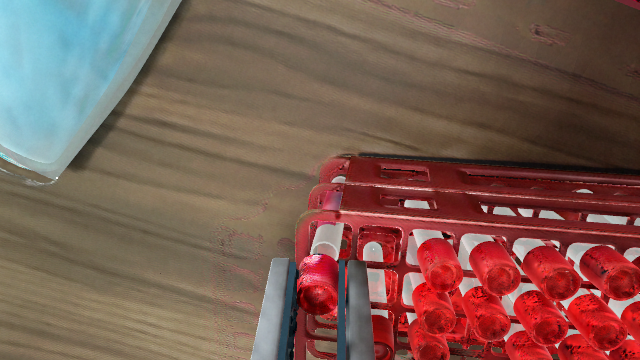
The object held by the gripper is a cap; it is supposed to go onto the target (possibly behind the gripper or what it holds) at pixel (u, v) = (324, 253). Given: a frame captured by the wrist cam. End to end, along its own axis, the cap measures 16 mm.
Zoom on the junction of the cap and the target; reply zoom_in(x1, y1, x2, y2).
zoom_in(250, 200, 390, 340)
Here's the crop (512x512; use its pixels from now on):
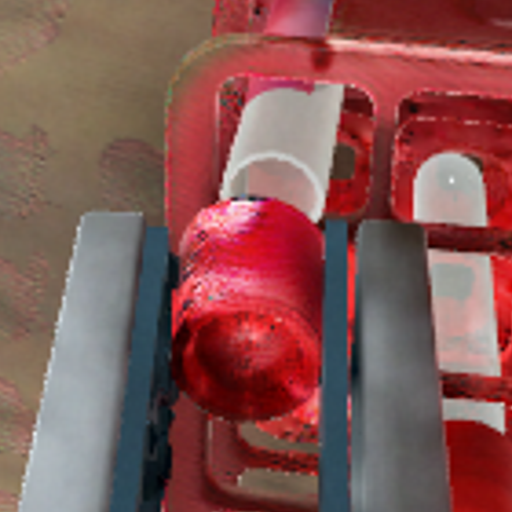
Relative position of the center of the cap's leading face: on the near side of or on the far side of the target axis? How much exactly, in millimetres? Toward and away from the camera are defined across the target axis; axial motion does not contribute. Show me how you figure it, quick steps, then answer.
Leading end at (253, 257), target at (272, 197)
Gap along the axis ≈ 18.3 mm
Pushed straight on, it lands at (276, 162)
Its miss has a component of 34.5 px to the near side
Scale that way ≈ 8.1 px/mm
Offset = 34.5 / 8.1 = 4.3 mm
=> near side, 4.3 mm
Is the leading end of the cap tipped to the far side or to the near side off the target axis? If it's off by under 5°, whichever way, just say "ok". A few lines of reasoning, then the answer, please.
Leading end at (253, 257)
10 mm back along its center line: (249, 320)
If it were straight, that would be at (239, 317)
The difference has a component of 0.3 px to the far side
At about 9.12 px/mm, that's 0.3 / 9.12 = 0.0 mm
Its tail end leans asin(0.0 / 10) = 0° that way
=> ok
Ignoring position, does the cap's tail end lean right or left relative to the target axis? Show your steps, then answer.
Leading end at (253, 257)
10 mm back along its center line: (249, 320)
If it were straight, that would be at (239, 317)
The difference has a component of 10.7 px right
At about 10.99 px/mm, that's 10.7 / 10.99 = 1.0 mm
Its tail end leans asin(1.0 / 10) = 6° that way, so its leading end points left
=> right
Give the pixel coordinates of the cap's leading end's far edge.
(239, 318)
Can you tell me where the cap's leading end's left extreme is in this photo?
(179, 243)
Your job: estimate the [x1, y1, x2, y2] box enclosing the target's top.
[219, 150, 325, 242]
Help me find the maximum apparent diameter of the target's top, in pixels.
106 px
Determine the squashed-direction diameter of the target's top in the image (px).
90 px
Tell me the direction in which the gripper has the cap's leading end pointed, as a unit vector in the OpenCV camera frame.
[0.04, -0.40, 0.92]
